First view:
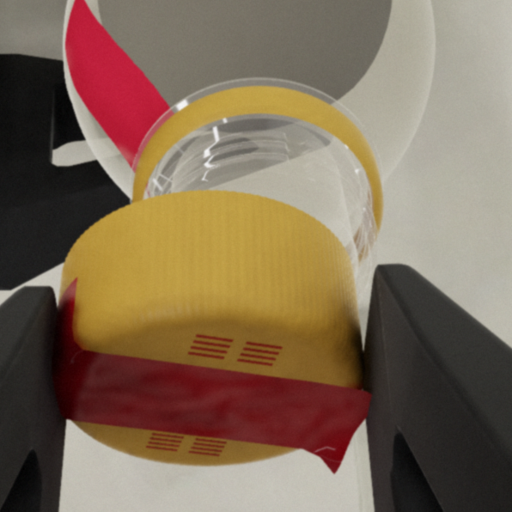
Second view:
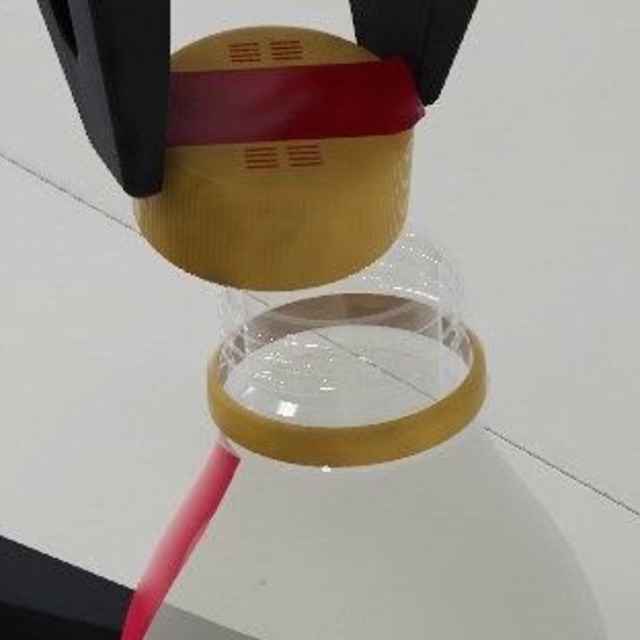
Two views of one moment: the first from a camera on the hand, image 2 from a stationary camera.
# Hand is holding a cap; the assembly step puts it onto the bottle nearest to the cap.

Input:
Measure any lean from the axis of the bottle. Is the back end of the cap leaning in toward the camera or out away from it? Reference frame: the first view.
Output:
away
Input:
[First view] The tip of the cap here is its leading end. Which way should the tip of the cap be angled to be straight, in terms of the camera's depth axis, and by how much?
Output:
Away from the camera, 14°
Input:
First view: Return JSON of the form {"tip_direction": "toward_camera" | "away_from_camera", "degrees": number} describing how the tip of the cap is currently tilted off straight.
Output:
{"tip_direction": "toward_camera", "degrees": 14}
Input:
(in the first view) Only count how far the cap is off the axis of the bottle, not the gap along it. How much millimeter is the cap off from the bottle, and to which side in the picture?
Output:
5.7 mm to the left
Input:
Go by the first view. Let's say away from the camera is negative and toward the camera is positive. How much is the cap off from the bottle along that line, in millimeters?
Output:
+4.3 mm
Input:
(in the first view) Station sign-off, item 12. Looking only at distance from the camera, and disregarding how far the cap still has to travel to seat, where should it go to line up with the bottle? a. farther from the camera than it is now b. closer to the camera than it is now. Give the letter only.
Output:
a
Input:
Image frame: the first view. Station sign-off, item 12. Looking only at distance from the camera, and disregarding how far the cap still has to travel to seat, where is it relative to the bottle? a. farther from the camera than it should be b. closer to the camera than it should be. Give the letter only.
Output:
b
